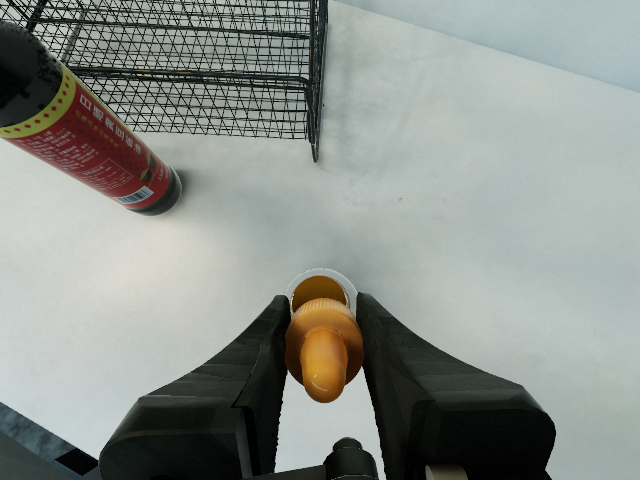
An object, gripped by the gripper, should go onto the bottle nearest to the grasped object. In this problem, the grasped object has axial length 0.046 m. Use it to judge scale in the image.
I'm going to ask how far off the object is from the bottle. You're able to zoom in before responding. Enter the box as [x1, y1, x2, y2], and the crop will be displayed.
[200, 230, 430, 460]
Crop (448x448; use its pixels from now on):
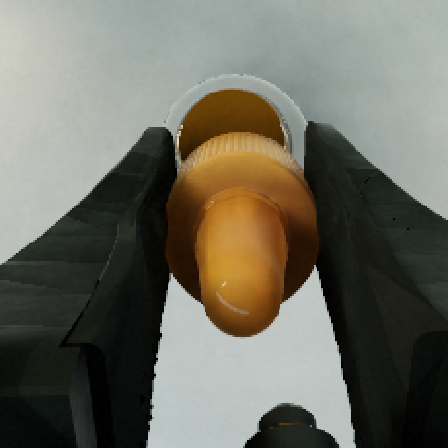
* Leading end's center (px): (240, 202)
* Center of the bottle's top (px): (231, 141)
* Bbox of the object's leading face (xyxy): [170, 132, 311, 274]
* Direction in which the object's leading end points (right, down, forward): [0.01, 0.04, 1.00]
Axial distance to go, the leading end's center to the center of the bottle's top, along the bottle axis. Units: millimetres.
Unclear when looking along the axis: probably 3 to 17 mm. A side view would help.
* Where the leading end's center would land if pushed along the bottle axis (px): (240, 201)
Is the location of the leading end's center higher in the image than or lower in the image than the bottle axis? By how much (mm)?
13.4 mm lower
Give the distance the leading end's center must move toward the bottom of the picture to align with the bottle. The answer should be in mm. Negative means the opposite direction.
-13.4
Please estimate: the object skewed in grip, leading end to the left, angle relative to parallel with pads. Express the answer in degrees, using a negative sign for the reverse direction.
-1
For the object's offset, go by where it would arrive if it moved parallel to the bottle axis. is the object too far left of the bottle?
no
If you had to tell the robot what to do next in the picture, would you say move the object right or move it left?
I'd say move it left.
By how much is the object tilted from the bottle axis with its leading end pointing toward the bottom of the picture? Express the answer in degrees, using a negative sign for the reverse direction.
-14
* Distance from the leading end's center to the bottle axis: 13.5 mm
